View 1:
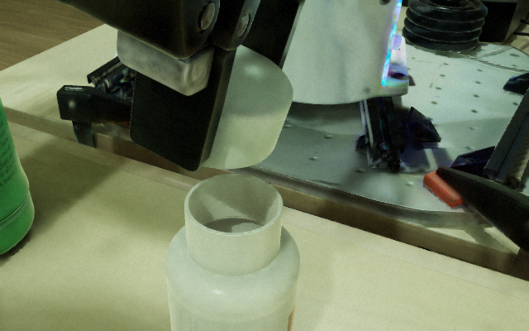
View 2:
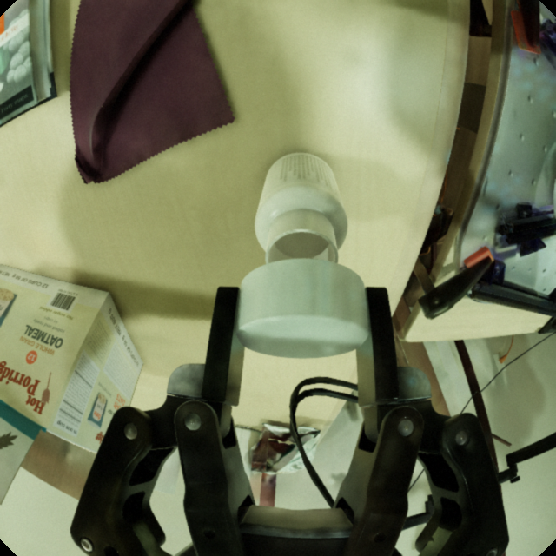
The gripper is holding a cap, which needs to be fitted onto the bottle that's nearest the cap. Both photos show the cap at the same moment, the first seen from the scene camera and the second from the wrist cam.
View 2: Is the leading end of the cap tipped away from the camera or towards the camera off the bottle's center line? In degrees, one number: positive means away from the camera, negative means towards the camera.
-15
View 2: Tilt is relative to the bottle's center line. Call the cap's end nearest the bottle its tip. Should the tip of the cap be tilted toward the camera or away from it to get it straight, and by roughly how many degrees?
Away from the camera, 15°
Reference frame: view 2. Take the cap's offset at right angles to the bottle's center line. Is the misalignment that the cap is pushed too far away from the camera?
No
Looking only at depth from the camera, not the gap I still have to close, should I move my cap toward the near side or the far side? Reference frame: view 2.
Toward the far side.
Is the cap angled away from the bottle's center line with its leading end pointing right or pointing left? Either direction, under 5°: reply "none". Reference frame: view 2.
none
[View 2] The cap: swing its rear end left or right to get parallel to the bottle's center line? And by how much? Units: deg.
0°
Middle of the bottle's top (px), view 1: (233, 201)
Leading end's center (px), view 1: (209, 121)
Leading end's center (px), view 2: (302, 293)
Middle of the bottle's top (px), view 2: (301, 260)
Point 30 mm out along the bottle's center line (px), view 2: (301, 311)
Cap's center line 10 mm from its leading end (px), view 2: (302, 319)
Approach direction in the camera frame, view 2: [0.06, -0.69, 0.72]
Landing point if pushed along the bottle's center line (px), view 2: (302, 244)
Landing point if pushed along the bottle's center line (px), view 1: (211, 195)
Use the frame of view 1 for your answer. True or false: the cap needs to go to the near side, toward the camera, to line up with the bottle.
True
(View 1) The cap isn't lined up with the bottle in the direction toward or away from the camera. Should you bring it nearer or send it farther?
Nearer
